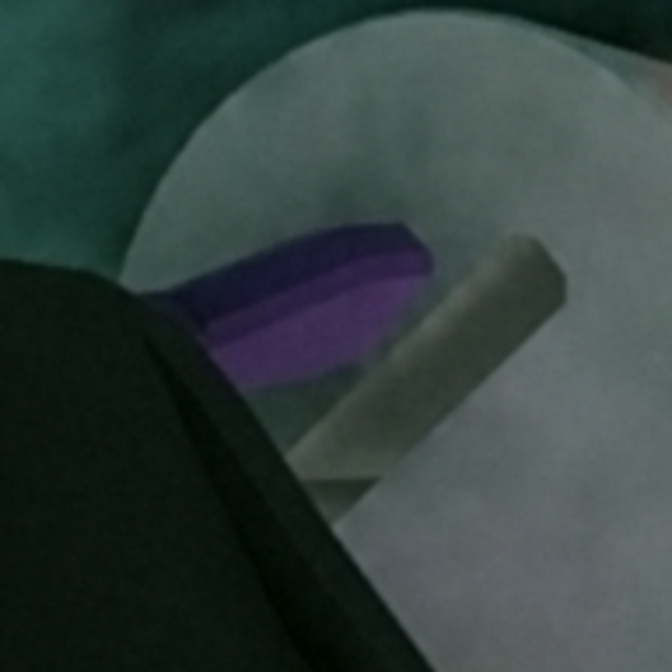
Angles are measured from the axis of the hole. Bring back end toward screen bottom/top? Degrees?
Toward screen top, 6°
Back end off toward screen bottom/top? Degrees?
Toward screen bottom, 6°
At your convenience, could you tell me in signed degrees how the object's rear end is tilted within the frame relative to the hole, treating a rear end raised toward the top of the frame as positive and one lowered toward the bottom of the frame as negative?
-6°
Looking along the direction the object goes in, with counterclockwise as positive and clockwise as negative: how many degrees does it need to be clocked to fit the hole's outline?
-5°
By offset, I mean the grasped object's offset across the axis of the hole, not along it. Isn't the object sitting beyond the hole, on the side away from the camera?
Yes
